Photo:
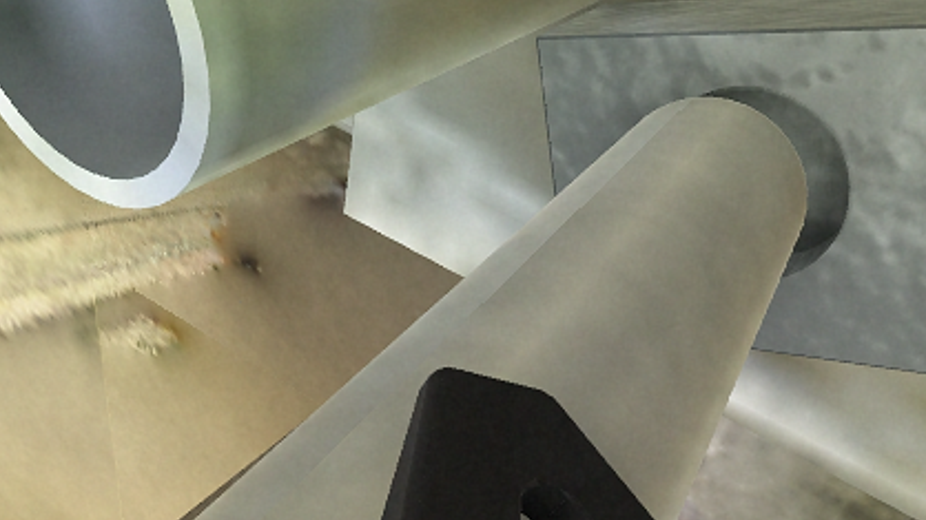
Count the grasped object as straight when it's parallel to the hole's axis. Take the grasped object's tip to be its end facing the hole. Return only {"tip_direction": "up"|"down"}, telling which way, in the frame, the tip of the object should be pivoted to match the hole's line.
{"tip_direction": "up"}
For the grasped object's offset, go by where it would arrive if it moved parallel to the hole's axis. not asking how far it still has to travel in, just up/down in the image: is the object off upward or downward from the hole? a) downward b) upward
a
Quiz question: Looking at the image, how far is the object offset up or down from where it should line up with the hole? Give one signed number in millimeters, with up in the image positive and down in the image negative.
-1.6 mm
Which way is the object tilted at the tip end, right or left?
Left
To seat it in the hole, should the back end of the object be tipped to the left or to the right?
left
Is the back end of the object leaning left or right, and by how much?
Right, 7°
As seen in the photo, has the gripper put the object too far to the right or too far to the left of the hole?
It has put it too far to the left.
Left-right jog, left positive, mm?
-7.3 mm
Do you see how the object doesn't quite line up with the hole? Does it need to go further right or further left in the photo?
It needs to go further right.
